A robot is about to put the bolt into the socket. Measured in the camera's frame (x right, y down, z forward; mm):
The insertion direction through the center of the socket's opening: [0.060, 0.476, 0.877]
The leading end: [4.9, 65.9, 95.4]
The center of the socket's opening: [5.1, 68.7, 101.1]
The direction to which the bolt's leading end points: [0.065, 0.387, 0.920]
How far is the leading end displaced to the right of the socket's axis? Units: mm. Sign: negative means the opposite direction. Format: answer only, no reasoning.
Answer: +0.2
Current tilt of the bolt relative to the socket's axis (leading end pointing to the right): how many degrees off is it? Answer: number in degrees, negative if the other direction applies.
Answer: 0
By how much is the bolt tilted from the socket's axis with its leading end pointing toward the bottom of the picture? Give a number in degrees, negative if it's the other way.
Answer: -6
